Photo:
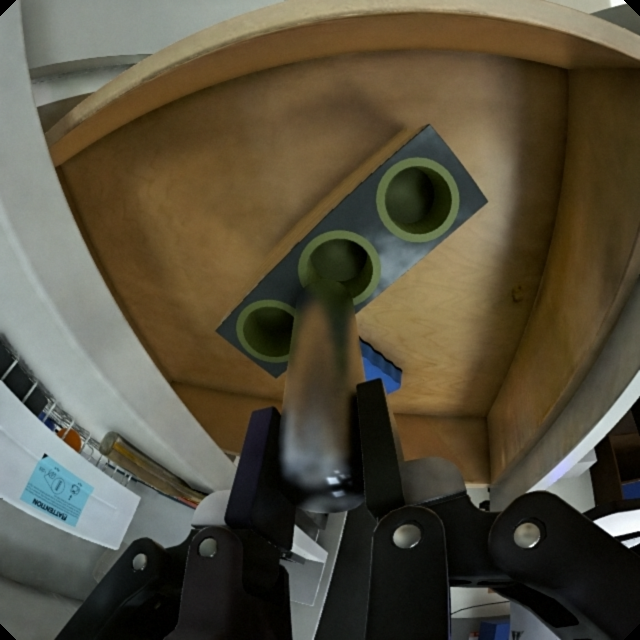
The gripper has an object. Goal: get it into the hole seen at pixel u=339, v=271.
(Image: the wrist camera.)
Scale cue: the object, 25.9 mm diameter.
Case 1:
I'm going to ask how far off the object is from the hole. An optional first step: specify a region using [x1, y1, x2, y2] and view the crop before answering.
[200, 180, 500, 480]
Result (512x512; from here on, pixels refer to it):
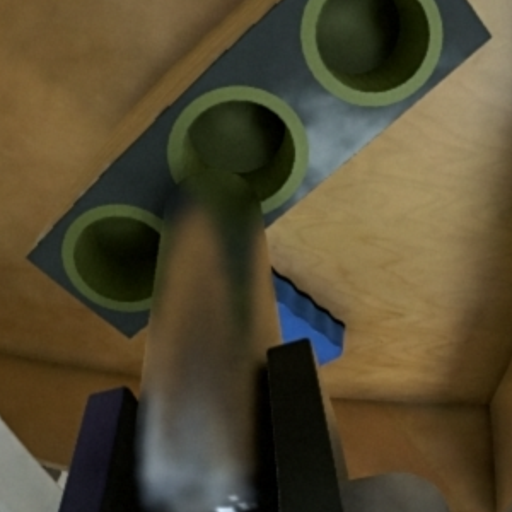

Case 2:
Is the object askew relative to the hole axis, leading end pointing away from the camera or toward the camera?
toward

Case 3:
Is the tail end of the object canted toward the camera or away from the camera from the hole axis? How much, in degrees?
away, 4 degrees

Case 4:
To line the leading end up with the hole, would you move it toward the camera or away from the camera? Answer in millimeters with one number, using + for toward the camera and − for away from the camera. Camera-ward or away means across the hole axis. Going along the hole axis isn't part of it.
15.2

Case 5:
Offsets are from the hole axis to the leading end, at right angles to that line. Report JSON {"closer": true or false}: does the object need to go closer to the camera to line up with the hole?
{"closer": true}

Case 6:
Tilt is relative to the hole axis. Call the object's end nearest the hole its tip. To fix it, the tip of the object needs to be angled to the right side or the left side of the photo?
It needs to be angled to the right side.

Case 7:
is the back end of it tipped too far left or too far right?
right

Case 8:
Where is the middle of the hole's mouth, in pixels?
(238, 155)

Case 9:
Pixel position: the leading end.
(213, 210)

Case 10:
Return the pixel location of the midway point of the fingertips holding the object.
(216, 406)

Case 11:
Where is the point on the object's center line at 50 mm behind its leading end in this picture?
(214, 343)

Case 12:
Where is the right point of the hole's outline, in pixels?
(295, 156)

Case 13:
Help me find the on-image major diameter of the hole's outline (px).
114 px

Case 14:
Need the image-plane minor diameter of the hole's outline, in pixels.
106 px

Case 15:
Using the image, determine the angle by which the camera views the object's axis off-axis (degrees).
31 degrees

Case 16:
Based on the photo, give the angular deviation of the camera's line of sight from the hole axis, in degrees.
20 degrees

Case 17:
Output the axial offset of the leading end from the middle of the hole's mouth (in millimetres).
1.5 mm

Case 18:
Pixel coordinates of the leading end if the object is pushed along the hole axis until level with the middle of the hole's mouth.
(213, 207)

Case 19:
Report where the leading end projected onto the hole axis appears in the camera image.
(238, 157)

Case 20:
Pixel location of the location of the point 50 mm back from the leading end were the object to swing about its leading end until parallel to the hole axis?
(206, 328)

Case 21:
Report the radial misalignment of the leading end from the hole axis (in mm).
16.5 mm
